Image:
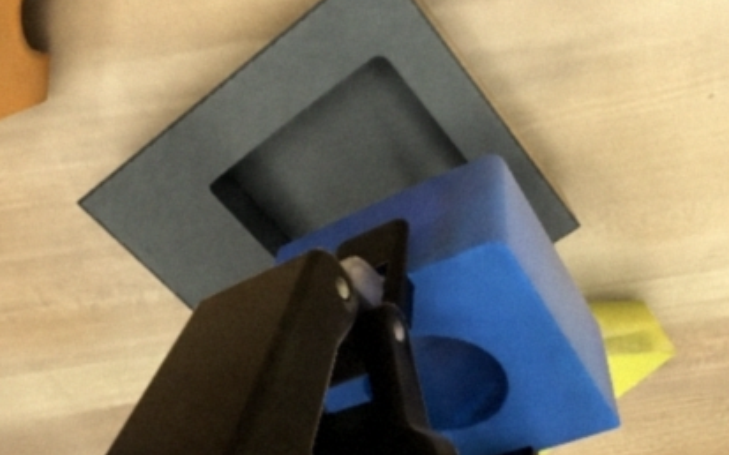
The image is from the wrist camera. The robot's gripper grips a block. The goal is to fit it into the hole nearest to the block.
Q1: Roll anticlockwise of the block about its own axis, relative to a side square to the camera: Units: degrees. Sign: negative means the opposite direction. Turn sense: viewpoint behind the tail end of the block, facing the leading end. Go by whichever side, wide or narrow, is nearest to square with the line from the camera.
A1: +31.9

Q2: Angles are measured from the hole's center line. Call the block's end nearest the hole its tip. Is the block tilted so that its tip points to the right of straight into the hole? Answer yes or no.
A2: yes

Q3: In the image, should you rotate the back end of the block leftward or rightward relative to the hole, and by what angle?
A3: Rightward, 2.4°

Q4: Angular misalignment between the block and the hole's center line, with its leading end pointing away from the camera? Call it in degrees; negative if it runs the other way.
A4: -11.8

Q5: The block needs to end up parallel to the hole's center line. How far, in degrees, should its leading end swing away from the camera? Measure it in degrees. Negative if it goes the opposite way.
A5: +11.8

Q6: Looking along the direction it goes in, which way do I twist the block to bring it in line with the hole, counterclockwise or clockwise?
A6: Twist it 7.7° counterclockwise.

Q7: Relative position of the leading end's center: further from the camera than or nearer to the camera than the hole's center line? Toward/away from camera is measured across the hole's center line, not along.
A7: Further

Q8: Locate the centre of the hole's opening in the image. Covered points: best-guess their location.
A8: [363, 206]

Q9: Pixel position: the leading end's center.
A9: [442, 288]

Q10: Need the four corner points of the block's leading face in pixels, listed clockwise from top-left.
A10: [273, 247], [497, 147], [601, 326], [402, 392]

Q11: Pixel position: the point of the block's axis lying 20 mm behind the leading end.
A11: [439, 336]

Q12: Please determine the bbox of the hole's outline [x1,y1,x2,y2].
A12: [204, 49, 517, 335]

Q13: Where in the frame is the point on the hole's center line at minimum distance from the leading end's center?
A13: [352, 251]

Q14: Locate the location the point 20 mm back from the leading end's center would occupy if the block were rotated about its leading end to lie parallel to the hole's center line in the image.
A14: [443, 325]

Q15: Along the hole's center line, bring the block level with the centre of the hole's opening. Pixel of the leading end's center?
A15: [440, 238]

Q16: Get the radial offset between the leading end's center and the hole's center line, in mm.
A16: 31
